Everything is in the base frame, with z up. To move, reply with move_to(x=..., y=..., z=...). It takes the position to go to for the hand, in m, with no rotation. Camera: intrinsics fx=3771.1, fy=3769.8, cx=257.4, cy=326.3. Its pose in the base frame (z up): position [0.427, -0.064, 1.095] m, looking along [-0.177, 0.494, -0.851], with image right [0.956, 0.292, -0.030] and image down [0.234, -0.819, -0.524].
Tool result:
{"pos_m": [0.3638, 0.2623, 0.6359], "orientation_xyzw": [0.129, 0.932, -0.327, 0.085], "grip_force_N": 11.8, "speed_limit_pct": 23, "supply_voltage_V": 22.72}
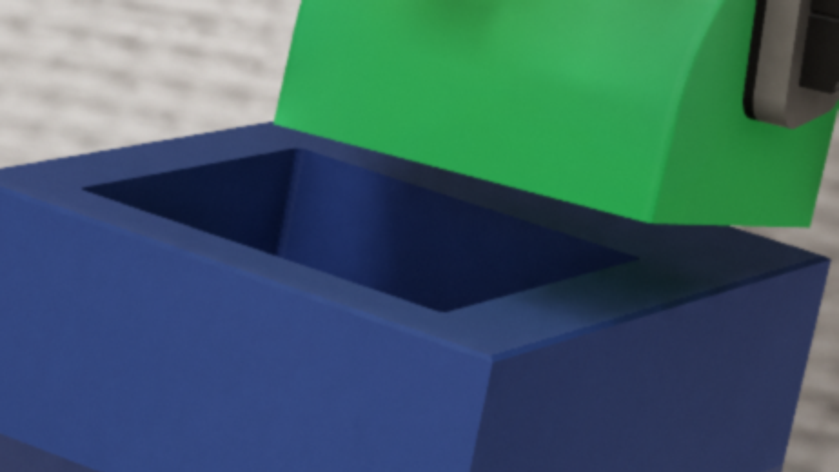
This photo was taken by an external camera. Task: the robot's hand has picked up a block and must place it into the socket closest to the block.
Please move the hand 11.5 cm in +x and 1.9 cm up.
move_to(x=0.4788, y=0.2623, z=0.6549)
